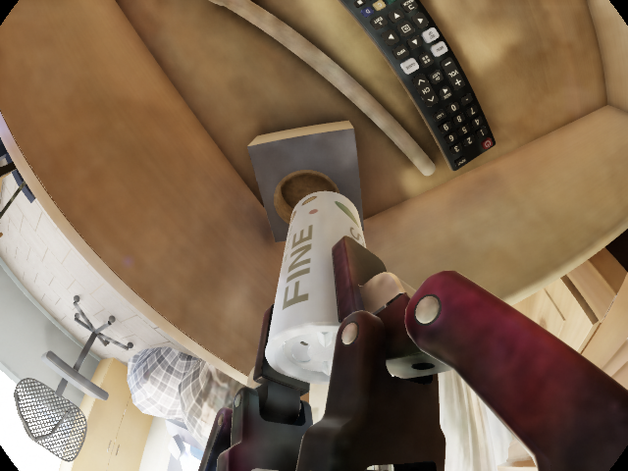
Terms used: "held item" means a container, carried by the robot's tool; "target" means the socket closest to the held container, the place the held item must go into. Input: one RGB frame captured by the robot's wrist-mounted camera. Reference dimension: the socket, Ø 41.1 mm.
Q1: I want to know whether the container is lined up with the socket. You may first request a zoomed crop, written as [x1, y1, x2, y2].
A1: [190, 110, 460, 380]
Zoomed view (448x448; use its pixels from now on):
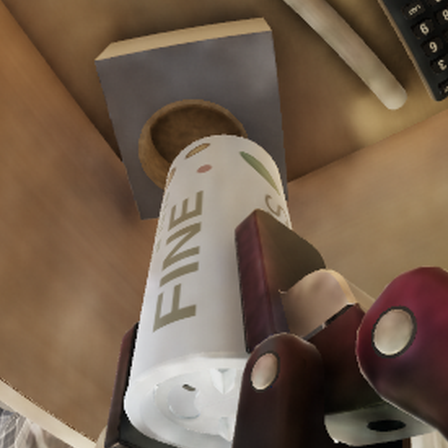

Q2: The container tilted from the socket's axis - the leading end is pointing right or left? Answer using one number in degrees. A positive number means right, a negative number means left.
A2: 1

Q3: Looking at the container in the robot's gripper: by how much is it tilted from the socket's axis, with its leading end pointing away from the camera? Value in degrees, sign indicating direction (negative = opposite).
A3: 1

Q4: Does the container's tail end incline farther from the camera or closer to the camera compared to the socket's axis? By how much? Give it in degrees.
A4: 1° closer

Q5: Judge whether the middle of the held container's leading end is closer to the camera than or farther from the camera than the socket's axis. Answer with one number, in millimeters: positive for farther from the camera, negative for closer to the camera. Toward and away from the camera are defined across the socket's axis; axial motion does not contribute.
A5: 1
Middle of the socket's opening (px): [193, 151]
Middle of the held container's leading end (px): [223, 184]
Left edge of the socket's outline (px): [143, 150]
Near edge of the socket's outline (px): [194, 104]
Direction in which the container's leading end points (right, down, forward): [0.03, -0.55, 0.84]
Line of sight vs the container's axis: 30°
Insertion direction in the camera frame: [0.02, -0.57, 0.82]
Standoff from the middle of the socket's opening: 23 mm
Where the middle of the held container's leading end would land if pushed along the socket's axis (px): [222, 154]
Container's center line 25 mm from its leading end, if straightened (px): [224, 226]
